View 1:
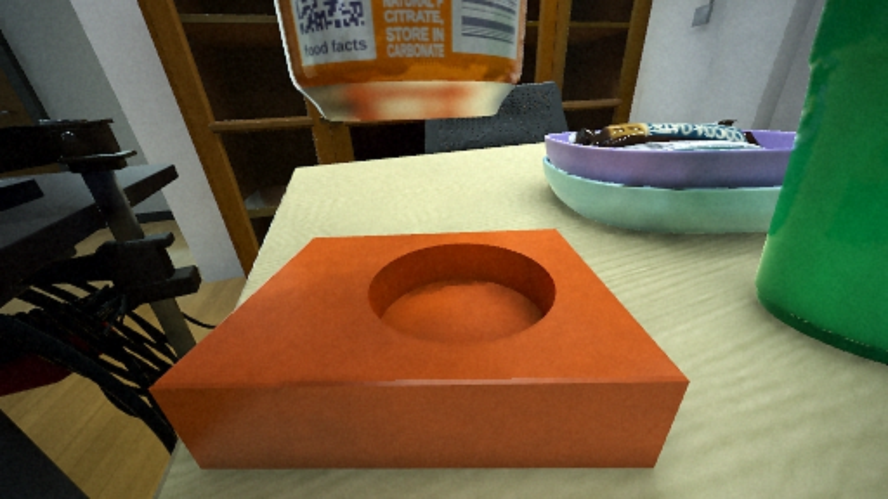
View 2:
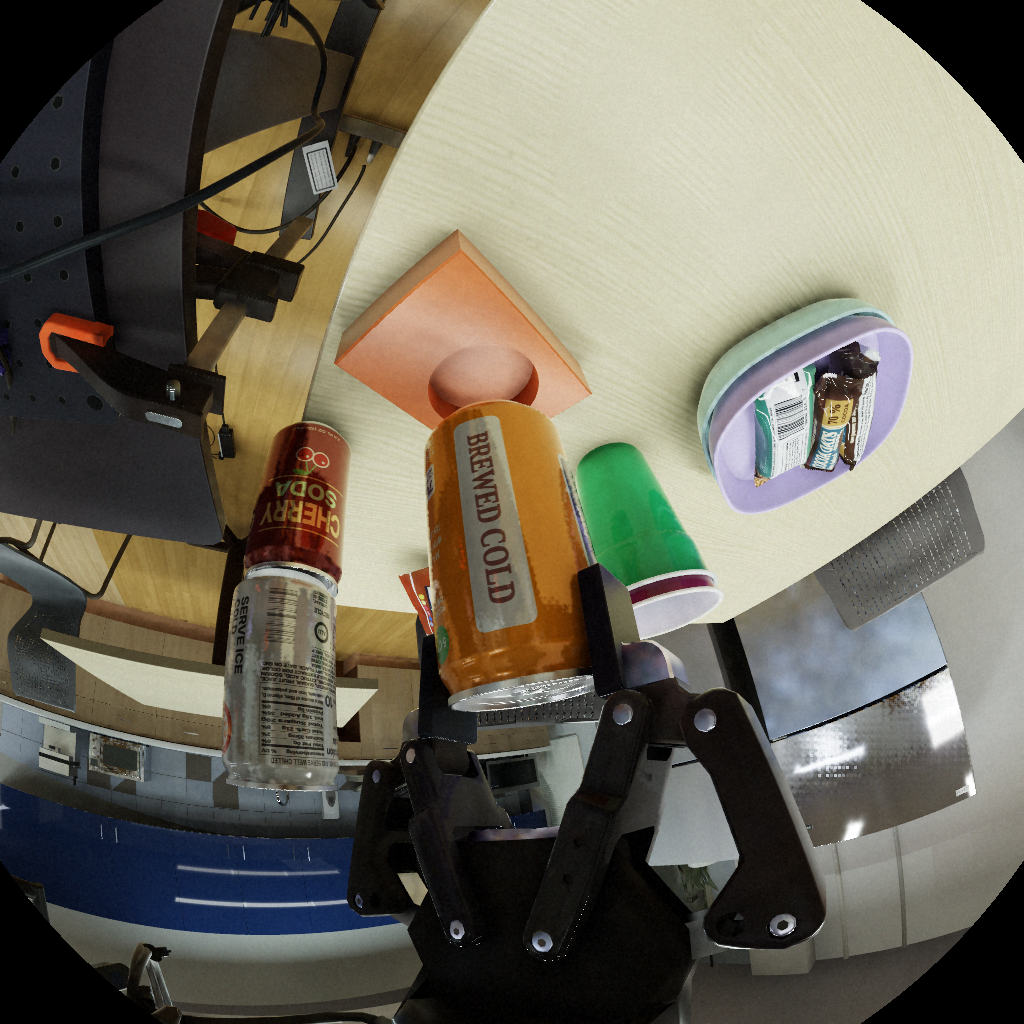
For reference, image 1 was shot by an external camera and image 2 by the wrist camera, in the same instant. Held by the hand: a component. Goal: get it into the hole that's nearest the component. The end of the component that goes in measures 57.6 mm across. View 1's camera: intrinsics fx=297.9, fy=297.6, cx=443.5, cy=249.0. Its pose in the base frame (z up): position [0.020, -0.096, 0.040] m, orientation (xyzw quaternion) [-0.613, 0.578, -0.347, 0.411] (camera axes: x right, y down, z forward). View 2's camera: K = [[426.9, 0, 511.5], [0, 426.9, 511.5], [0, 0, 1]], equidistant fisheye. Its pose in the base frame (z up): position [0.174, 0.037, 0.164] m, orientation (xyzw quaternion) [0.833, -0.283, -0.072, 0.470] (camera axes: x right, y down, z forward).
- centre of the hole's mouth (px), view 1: [460, 279]
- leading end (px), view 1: [411, 117]
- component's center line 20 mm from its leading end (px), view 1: [406, 29]
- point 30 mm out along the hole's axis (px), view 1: [457, 188]
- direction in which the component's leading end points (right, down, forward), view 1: [0.02, 0.91, 0.42]
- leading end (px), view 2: [489, 438]
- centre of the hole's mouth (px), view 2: [483, 389]
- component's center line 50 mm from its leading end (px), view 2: [508, 541]
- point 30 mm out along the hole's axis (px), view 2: [490, 429]
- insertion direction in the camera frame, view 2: [-0.15, -0.82, 0.55]
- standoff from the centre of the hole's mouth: 48.8 mm
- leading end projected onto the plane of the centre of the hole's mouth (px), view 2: [479, 370]
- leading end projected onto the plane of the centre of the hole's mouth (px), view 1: [425, 271]
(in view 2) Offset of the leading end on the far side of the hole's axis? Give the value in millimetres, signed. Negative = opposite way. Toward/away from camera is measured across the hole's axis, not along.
-13.6
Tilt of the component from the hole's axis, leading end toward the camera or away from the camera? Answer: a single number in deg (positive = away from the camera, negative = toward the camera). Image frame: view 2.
-1
